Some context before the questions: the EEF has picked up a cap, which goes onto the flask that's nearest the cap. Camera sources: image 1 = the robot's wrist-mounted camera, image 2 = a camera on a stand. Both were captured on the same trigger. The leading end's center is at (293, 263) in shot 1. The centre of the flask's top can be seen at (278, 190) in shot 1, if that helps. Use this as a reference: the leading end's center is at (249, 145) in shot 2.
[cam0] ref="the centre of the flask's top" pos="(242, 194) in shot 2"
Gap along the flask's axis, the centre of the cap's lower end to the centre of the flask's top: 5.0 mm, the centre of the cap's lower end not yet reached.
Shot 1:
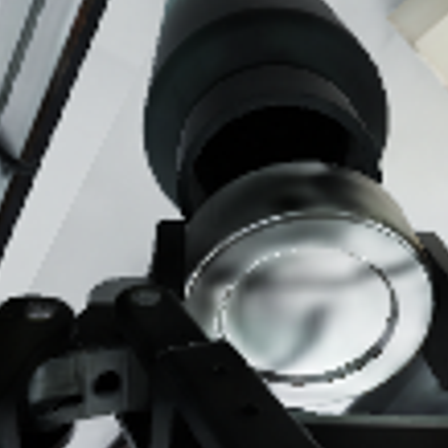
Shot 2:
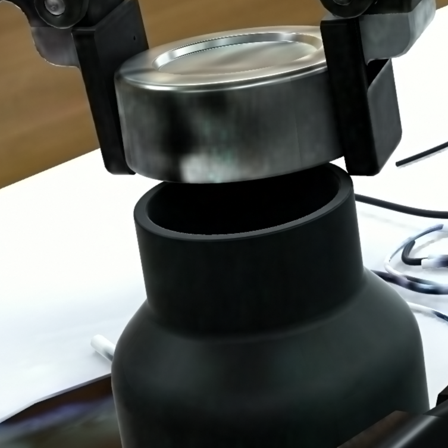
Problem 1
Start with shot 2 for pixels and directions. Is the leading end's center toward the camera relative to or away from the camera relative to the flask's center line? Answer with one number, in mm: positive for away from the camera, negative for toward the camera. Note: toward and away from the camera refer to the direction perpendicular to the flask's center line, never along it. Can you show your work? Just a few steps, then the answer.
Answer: Shot 2: leading end at (249, 145), flask at (242, 194)
Shot 1: leading end at (293, 263), flask at (278, 190)
Let g be the gap along the axis, d the offset away from shot 2's camera, and s the offset to the right in shot 2
s ≈ 3.0 mm
In shot 2 it looks 10.9 mm out along the axis: 0.93 g + 0.36 d = 10.9
In shot 1 it looks 18.2 mm out along the axis: 0.45 g + 0.88 d + 0.12 s = 18.2
Solving: g = 4.8 mm, d = 17.8 mm
Final answer: +17.8

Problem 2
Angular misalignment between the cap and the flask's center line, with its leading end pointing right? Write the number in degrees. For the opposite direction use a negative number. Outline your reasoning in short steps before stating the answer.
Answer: Leading end at (249, 145)
20 mm back along its center line: (237, 60)
If it were straight, that would be at (237, 62)
The difference has a component of 0.9 px right
At about 4.42 px/mm, that's 0.9 / 4.42 = 0.2 mm
Its rear end leans asin(0.2 / 20) = 1° that way, so its leading end points left
Final answer: -1

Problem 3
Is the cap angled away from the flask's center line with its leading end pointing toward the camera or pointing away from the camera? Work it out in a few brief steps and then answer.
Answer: If it were straight, the cap would be seen about 71° from end-on
It's seen about 74° from end-on
Its rear end leans 74 - 71 = 3° away from the camera, so its leading end points toward the camera
Final answer: Toward

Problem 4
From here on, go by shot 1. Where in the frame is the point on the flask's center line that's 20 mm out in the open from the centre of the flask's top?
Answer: (288, 231)

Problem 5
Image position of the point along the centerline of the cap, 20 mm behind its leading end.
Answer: (306, 316)

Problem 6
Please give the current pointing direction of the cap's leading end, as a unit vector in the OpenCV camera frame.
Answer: [0.01, -0.54, 0.84]

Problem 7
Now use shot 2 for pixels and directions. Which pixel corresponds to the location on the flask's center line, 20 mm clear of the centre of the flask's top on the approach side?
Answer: (230, 108)

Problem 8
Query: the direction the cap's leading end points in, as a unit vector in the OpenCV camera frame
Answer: [0.12, 0.97, 0.22]

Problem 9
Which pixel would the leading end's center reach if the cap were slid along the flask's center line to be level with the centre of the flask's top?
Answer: (251, 165)

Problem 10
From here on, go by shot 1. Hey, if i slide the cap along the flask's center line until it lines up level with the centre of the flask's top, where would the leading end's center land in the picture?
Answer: (291, 252)
